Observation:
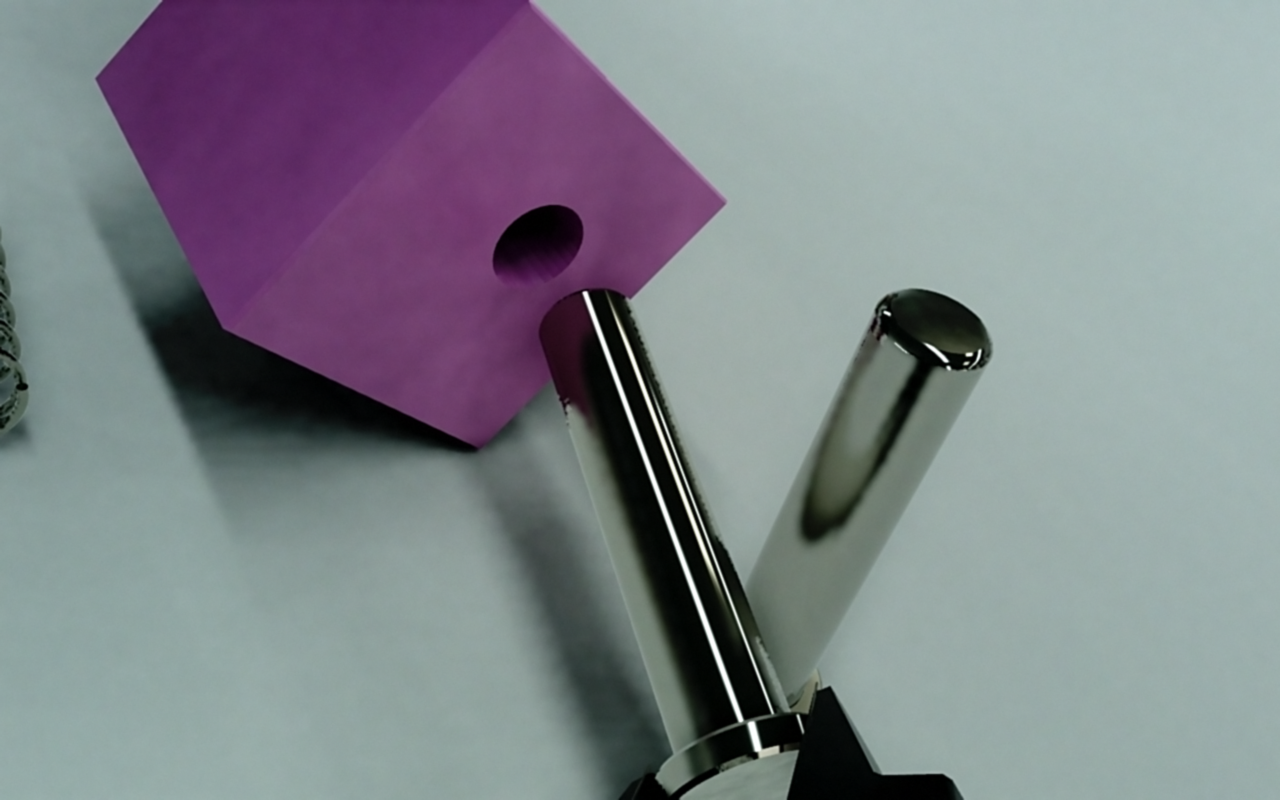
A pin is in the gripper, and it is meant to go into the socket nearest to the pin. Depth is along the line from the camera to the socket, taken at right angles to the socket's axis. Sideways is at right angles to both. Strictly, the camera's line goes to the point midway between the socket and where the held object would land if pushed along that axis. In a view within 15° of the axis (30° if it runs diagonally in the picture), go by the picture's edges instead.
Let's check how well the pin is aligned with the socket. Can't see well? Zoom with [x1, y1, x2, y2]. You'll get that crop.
[420, 180, 920, 680]
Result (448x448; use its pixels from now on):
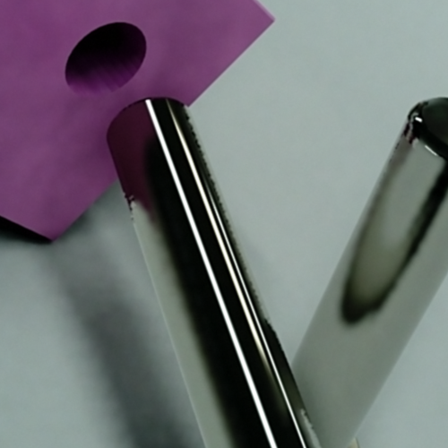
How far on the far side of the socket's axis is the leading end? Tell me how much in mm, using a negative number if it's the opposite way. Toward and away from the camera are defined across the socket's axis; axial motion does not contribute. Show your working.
Leading end at (147,122), socket at (106,60)
Gap along the axis ≈ 11.0 mm
Pushed straight in, it lands at (108,73)
Its miss has a component of 11.4 px to the far side
Scale that way ≈ 4.97 px/mm
Offset = 11.4 / 4.97 = 2.3 mm
Answer: 2.3
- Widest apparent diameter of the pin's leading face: 89 px
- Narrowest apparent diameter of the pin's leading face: 55 px
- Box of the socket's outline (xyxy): [65, 22, 146, 97]
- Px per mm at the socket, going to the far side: 5.0
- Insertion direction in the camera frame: [-0.51, -0.65, 0.56]
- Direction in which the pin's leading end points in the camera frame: [-0.29, -0.78, 0.56]
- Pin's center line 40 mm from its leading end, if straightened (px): (320,343)
